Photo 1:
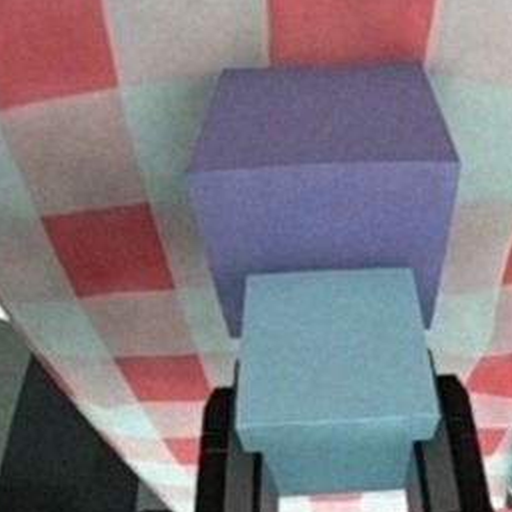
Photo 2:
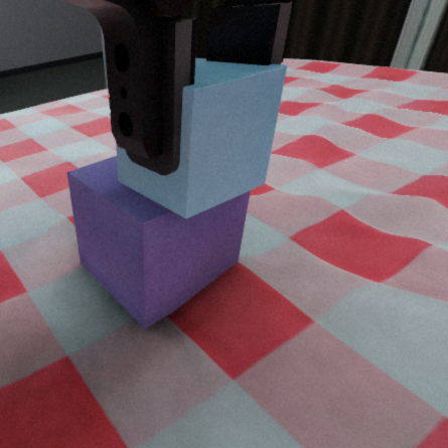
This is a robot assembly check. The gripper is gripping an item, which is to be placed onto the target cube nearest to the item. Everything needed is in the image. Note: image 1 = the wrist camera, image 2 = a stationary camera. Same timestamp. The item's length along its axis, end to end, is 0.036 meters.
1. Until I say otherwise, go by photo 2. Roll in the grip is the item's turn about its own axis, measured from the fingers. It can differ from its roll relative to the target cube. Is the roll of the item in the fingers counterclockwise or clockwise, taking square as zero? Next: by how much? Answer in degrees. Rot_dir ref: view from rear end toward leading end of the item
clockwise, 1°

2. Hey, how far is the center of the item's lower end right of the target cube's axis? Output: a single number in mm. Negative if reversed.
+12.2

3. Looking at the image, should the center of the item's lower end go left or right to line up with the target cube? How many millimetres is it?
left, 12.2 mm

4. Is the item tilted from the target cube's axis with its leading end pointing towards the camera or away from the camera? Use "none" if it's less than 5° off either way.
none

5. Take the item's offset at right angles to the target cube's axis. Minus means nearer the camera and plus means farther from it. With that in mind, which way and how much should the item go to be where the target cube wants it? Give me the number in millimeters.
+12.7 mm
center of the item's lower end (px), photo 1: [331, 322]
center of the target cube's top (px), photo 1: [326, 264]
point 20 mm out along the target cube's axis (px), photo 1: [329, 340]
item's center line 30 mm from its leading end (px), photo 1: [338, 437]
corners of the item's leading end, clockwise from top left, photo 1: [246, 274], [412, 266], [398, 361], [266, 368]
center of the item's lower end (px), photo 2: [188, 183]
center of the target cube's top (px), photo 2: [154, 172]
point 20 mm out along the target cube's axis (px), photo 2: [154, 120]
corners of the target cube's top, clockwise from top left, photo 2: [65, 172], [162, 139], [254, 173], [142, 222]
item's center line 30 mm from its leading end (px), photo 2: [193, 91]
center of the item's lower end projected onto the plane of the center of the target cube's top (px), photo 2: [187, 187]
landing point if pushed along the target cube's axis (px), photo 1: [331, 316]

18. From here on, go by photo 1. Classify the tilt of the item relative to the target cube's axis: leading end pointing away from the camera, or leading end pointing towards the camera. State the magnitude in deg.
away, 1°
